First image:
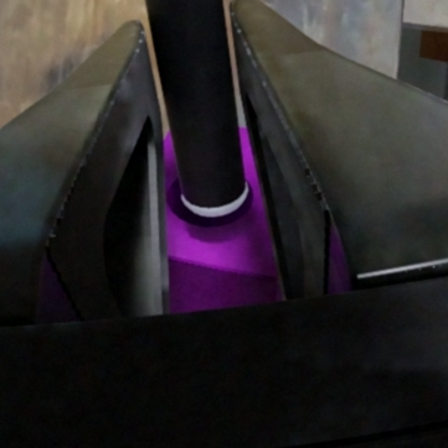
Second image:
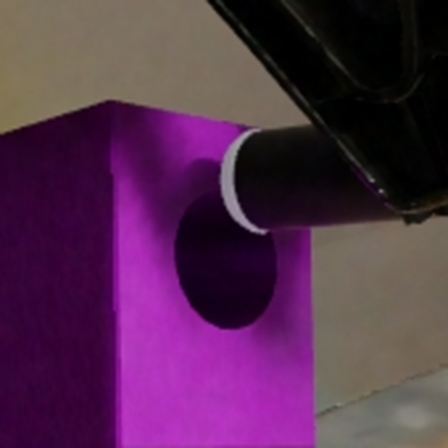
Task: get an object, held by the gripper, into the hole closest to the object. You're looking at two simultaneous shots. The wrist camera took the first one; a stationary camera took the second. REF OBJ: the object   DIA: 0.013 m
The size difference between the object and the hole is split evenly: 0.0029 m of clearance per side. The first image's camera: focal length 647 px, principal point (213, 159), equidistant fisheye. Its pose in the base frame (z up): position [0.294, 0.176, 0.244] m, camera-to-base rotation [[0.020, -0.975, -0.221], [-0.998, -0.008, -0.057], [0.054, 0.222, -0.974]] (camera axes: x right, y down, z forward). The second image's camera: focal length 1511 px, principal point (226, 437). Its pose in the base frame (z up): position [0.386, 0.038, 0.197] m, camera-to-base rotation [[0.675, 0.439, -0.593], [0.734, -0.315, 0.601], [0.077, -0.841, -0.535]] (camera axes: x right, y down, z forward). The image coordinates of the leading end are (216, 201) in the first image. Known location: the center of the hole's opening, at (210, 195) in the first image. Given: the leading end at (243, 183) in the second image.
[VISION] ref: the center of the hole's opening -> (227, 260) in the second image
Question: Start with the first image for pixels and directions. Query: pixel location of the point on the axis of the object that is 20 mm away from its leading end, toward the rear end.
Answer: (202, 116)
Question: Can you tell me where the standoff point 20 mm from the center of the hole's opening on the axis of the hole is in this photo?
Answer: (207, 123)
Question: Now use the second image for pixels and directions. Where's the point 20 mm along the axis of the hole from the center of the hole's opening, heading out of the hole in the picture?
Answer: (336, 241)
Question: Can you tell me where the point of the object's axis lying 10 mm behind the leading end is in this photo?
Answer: (305, 176)
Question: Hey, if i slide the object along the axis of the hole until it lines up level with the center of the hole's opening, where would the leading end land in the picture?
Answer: (203, 192)
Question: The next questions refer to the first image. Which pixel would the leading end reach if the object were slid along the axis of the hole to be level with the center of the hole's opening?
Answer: (216, 227)
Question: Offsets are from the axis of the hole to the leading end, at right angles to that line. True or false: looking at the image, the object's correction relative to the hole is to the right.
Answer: False
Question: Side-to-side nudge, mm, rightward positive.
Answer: -1.2 mm
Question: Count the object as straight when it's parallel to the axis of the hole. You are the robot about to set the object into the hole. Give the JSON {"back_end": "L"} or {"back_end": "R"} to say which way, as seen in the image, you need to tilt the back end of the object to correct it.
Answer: {"back_end": "R"}
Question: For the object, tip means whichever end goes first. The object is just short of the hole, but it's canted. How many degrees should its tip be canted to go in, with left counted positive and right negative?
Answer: +6°
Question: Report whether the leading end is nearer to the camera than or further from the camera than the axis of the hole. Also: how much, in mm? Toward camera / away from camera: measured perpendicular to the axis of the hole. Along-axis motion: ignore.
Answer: 9.6 mm nearer
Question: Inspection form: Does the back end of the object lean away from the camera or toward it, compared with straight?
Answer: The back end leans 5° away from the camera.
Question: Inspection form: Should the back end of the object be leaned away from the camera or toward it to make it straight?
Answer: The back end should be leaned 5° toward the camera.
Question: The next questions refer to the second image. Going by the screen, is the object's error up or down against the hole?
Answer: The error is up on the screen.
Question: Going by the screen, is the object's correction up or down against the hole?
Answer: The correction is down on the screen.
